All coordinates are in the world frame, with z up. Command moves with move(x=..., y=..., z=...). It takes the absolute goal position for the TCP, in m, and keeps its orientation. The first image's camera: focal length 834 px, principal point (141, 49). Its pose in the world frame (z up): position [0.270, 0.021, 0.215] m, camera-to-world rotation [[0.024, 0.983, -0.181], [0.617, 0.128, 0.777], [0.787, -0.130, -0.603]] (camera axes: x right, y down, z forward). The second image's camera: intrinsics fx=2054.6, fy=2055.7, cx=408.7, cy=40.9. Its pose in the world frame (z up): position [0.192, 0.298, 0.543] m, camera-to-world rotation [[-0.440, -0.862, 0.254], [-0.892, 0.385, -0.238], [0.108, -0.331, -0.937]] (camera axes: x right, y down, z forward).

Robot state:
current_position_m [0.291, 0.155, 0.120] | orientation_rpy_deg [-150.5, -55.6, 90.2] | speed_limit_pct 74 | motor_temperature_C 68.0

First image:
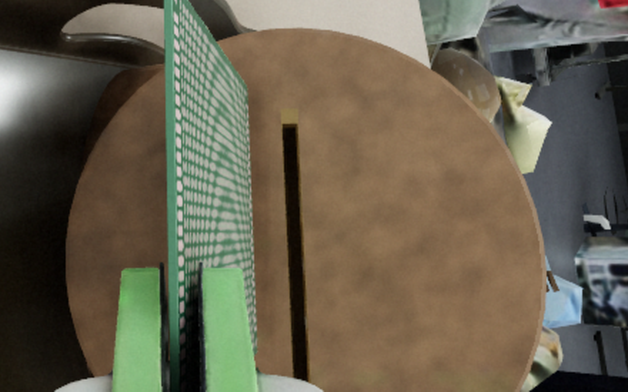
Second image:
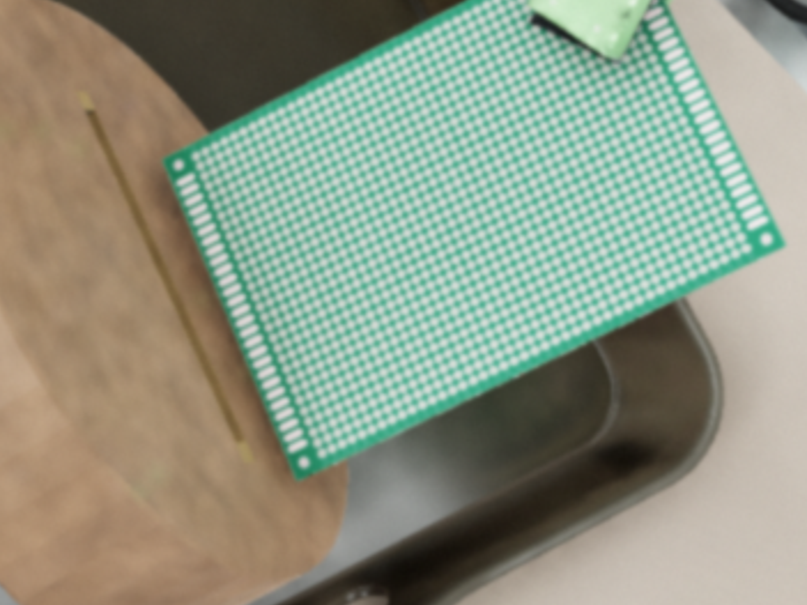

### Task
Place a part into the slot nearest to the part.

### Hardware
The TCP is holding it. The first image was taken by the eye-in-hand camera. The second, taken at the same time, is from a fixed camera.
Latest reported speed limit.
74%

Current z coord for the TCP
0.120

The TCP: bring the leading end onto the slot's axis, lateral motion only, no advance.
move(x=0.305, y=0.162, z=0.132)
